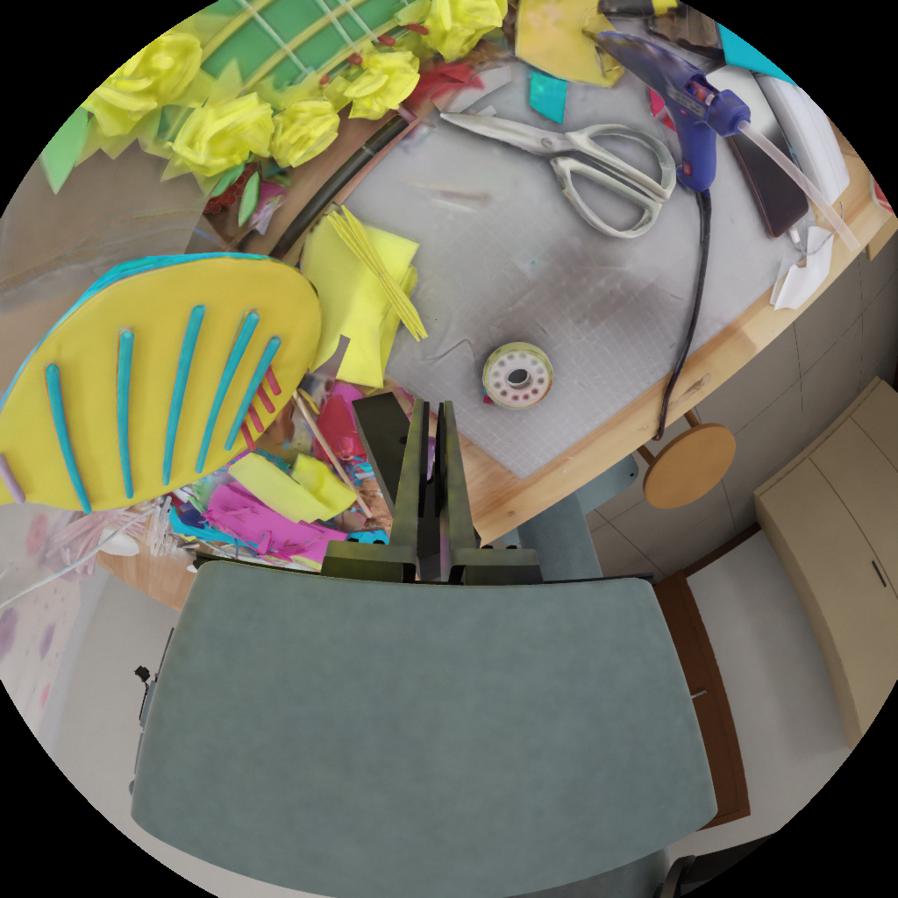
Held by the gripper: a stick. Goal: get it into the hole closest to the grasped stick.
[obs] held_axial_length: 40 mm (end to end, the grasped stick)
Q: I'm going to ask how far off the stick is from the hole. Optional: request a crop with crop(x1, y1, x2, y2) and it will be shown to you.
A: crop(380, 410, 480, 510)
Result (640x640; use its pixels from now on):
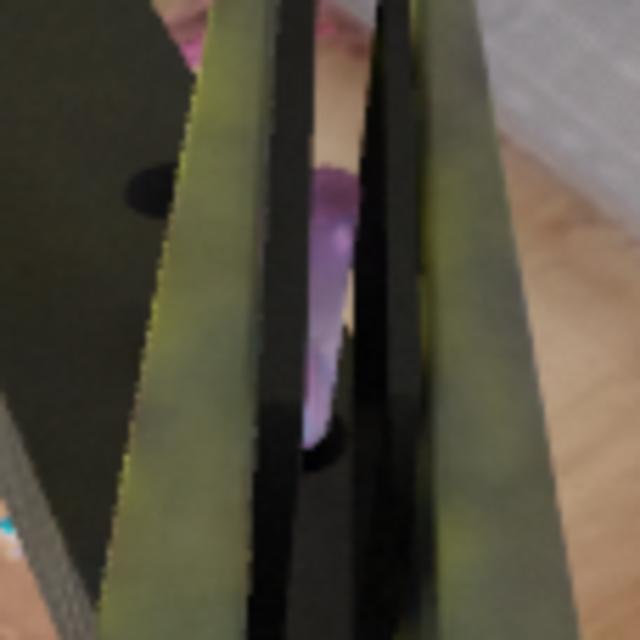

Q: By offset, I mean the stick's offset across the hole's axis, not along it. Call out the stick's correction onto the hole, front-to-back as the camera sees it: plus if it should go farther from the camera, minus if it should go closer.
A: +1.5 mm

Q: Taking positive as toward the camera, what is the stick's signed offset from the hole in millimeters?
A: +1.5 mm

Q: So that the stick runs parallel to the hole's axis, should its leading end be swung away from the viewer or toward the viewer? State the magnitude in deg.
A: 17 degrees toward

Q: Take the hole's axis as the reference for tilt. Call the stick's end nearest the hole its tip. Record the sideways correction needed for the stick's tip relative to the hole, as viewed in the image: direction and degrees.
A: Right, 4°

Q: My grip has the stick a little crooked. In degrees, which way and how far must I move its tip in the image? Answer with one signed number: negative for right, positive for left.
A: -4°
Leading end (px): [297, 425]
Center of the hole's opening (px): [302, 439]
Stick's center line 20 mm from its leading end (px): [310, 319]
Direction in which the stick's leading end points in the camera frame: [-0.11, 0.54, 0.84]
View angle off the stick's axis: 28 degrees
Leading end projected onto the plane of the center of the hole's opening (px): [297, 450]
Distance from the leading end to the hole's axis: 0.0016 m
